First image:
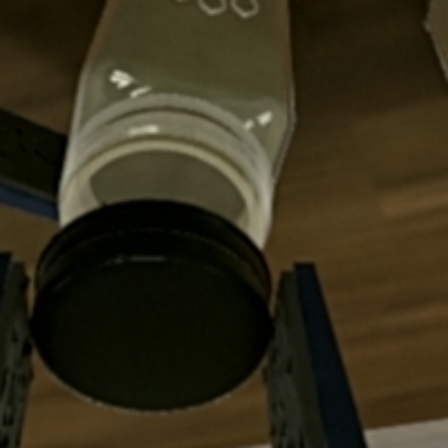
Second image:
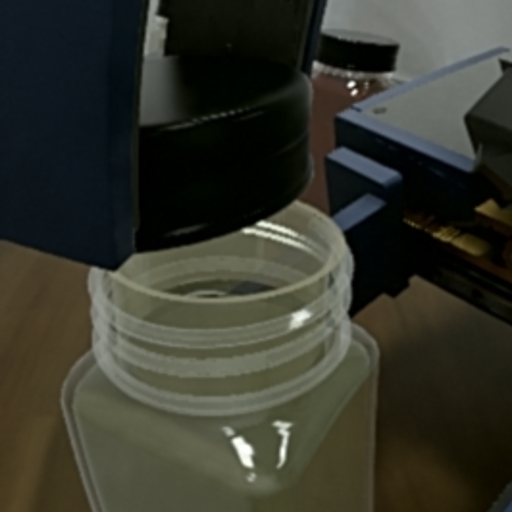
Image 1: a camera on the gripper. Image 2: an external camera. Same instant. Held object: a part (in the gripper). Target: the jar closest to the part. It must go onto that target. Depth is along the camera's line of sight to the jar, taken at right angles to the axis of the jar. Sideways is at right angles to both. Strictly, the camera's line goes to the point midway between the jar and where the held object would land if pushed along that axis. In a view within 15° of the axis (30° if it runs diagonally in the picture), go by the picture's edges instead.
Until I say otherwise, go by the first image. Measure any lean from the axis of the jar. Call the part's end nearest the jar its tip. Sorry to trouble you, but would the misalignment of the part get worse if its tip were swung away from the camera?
No

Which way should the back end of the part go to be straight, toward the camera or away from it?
Toward the camera, by 5°.

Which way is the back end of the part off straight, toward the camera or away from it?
Away from the camera, by 5°.

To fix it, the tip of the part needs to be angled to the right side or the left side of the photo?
It needs to be angled to the right side.

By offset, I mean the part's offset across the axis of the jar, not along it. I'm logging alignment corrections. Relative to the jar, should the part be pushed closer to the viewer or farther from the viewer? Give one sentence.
It should be pushed closer to the viewer.

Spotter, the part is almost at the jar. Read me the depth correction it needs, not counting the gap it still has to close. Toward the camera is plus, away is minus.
+9.0 mm

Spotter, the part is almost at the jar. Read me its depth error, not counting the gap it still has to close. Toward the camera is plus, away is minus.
-9.0 mm
